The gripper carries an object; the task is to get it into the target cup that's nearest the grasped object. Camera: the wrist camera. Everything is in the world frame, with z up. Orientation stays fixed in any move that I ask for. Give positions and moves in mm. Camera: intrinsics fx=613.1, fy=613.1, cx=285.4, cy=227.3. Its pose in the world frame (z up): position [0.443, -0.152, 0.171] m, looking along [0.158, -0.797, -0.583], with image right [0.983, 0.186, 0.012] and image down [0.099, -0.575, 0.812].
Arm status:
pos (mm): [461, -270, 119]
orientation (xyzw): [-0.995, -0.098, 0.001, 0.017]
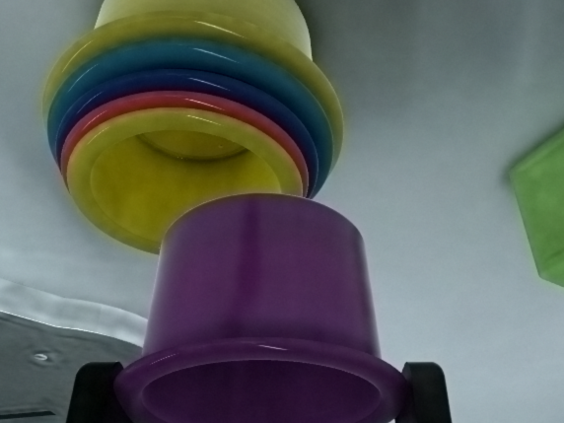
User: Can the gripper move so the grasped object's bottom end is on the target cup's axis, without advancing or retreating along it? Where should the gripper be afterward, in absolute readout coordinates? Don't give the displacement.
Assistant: [442, -288, 119]
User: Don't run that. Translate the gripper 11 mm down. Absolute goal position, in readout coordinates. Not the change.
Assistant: [461, -270, 108]
